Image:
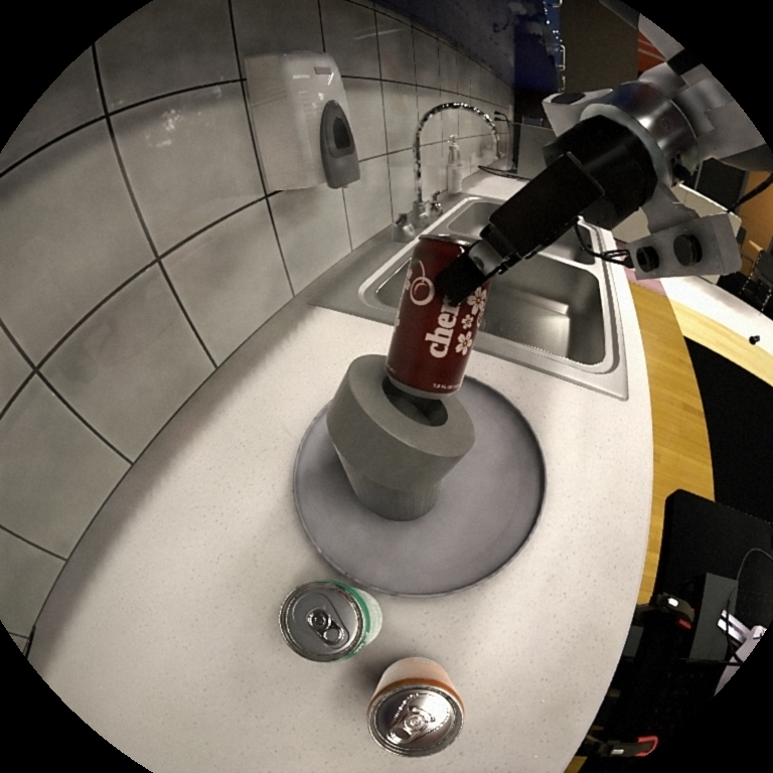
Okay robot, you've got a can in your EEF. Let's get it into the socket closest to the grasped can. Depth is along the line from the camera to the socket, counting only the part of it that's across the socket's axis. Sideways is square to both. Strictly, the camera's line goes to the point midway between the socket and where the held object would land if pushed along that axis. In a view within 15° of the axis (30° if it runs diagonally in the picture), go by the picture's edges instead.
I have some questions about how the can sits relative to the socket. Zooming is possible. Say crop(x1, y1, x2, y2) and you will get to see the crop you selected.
crop(330, 230, 590, 490)
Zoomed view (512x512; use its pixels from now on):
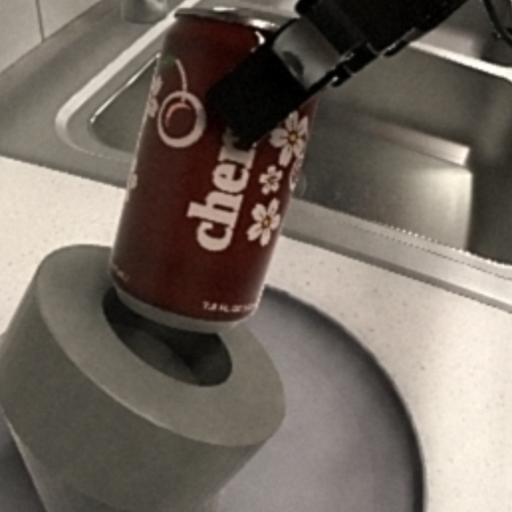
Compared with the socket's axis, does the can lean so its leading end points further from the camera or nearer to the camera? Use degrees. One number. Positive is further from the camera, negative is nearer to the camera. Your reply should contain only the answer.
-5
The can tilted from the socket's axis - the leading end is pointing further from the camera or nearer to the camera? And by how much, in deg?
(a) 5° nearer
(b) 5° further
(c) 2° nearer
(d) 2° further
a
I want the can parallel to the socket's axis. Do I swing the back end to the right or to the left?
right
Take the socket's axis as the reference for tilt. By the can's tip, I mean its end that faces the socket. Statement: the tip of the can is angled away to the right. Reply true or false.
true
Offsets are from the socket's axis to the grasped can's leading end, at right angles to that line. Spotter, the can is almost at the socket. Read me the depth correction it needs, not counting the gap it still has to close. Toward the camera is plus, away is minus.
-5.4 mm
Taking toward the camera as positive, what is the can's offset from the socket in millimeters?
5.4 mm
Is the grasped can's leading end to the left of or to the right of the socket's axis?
left
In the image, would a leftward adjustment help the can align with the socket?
No
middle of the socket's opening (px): x=169, y=331
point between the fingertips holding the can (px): x=225, y=131
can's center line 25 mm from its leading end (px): x=194, y=243
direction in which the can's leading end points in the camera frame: [-0.23, 0.91, 0.35]
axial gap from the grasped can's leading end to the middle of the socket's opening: 13.5 mm
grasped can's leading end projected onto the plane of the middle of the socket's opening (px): x=158, y=332
